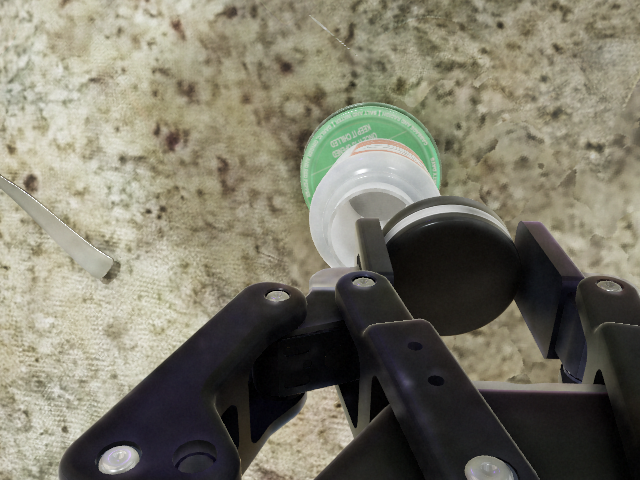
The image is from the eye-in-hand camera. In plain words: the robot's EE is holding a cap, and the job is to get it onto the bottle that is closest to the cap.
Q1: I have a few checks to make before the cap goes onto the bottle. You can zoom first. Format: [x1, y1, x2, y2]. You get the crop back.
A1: [240, 60, 560, 380]
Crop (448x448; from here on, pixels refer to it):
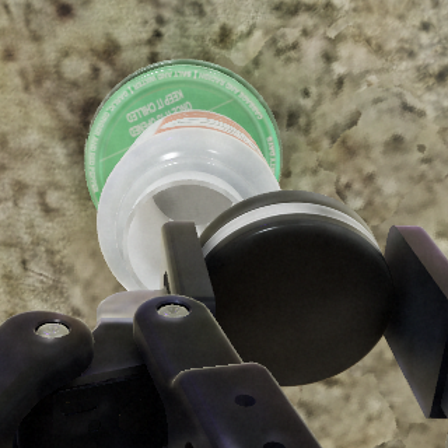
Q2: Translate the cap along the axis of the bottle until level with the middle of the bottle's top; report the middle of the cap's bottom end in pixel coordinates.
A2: [273, 249]
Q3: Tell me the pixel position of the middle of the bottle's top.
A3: [188, 245]
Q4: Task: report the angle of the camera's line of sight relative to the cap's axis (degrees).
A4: 34°
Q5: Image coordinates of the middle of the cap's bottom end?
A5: [281, 272]
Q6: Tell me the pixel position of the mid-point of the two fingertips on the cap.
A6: [284, 264]
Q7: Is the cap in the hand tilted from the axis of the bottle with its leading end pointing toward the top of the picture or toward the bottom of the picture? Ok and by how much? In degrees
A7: Up, 18°
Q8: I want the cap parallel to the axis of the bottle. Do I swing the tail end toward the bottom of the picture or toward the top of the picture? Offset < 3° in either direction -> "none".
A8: Up
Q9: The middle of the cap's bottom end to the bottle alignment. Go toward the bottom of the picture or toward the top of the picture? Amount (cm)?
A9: Up, 0.1 cm
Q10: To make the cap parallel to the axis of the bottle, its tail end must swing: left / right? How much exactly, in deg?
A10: Left, 4°
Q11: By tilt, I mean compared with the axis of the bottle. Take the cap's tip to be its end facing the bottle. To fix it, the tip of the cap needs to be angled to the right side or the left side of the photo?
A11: It needs to be angled to the right side.
